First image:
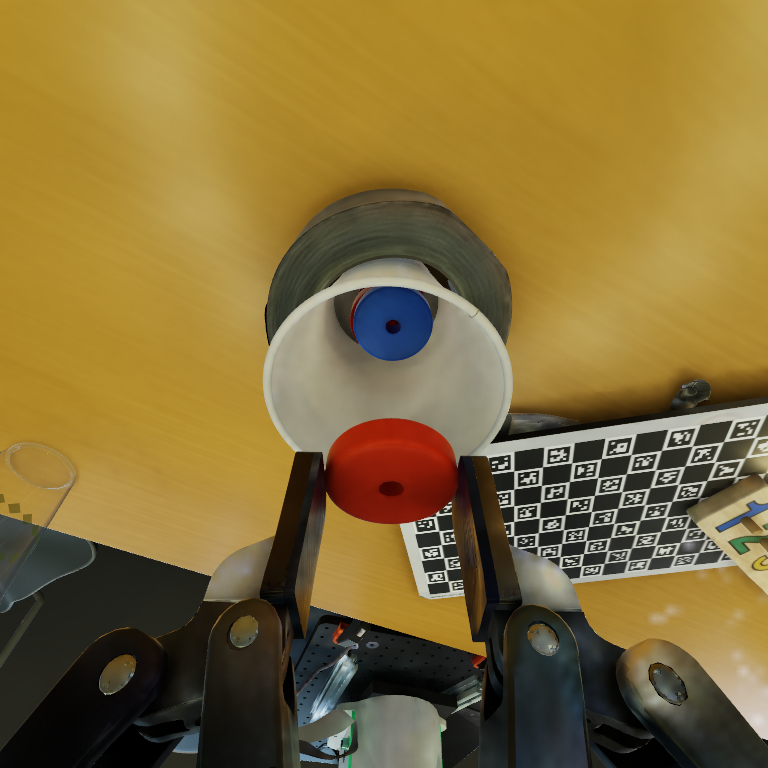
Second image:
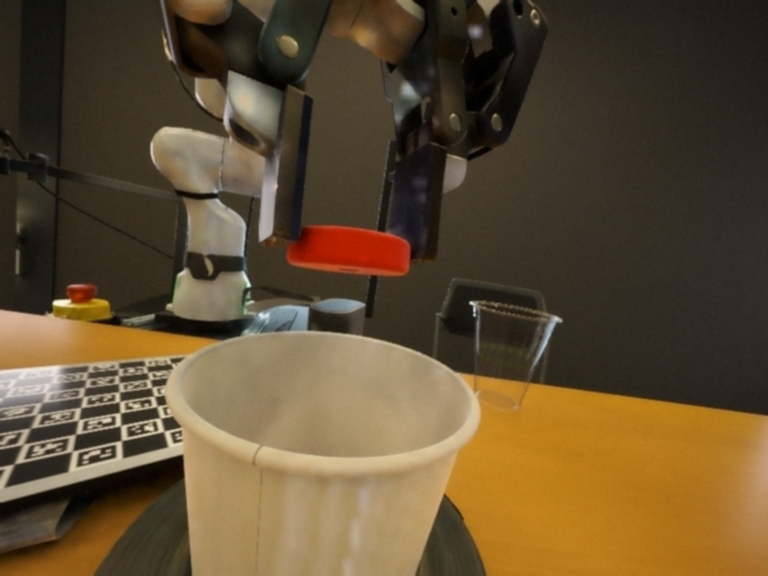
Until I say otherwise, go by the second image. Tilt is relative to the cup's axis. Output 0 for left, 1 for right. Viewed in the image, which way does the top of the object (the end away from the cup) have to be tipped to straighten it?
1
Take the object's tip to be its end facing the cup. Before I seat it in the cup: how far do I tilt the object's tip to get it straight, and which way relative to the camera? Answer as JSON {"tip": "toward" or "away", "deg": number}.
{"tip": "away", "deg": 7}
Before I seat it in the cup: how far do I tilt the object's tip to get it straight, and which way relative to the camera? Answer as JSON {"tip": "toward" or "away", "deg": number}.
{"tip": "away", "deg": 7}
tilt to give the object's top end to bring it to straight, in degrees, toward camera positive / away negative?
+7°
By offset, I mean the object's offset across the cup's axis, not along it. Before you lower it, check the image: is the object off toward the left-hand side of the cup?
Yes
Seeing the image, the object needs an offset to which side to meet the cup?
The right
